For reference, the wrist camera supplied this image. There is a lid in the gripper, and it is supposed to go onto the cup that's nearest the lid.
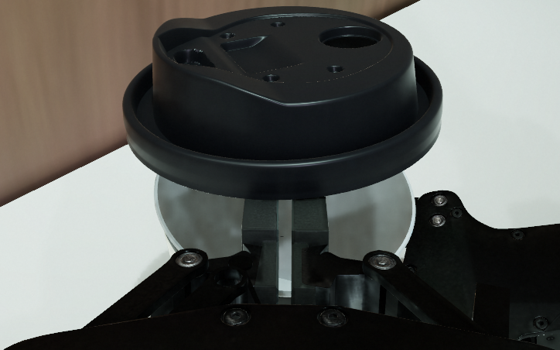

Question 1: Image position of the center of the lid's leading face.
[282, 111]
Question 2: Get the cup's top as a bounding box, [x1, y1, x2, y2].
[153, 106, 416, 294]
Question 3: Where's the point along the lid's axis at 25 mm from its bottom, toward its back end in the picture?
[279, 30]
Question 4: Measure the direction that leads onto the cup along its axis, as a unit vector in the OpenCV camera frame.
[-0.07, 0.80, 0.60]
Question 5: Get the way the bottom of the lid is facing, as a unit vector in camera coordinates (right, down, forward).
[0.04, 0.90, 0.44]
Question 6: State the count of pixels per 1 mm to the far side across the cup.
2.1
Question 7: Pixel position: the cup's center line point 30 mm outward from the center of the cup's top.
[293, 116]
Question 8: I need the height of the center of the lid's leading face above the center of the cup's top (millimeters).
39 mm
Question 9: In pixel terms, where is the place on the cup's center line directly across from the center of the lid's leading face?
[296, 91]
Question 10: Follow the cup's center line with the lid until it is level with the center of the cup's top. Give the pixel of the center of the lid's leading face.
[271, 207]
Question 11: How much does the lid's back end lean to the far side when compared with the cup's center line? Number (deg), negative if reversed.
10
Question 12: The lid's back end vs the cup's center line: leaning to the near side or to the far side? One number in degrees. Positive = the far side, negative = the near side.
10
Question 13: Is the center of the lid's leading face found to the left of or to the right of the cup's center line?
Left
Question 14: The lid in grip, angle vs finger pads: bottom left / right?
Right
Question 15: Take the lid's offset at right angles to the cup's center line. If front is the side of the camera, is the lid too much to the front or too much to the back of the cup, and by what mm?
Too much to the front, 11 mm.
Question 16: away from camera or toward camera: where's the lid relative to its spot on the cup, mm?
toward camera, 11 mm
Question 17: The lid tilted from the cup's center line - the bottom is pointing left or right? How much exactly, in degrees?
Right, 7°
